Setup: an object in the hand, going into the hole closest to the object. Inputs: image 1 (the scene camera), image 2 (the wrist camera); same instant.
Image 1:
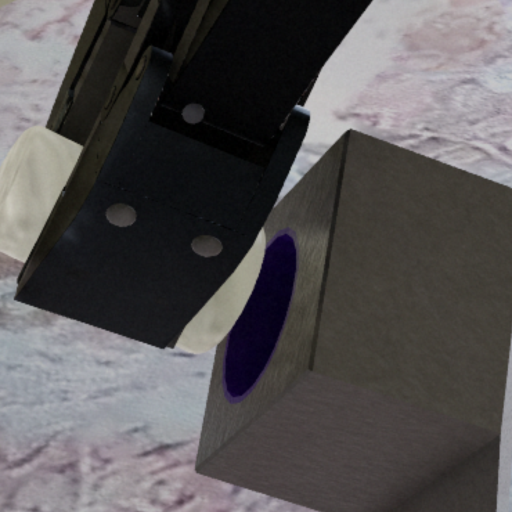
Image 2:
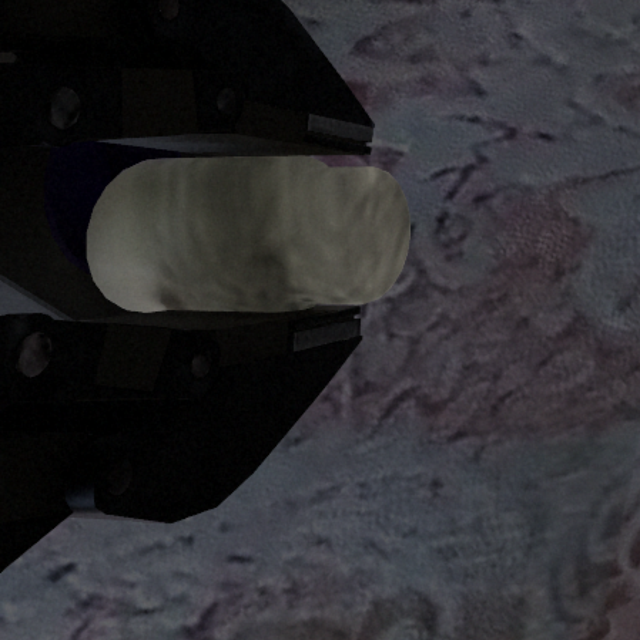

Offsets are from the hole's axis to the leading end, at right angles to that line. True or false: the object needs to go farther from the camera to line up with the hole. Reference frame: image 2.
False

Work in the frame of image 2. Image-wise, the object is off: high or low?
Low

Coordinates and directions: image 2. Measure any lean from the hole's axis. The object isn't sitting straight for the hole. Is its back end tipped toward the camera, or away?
Toward
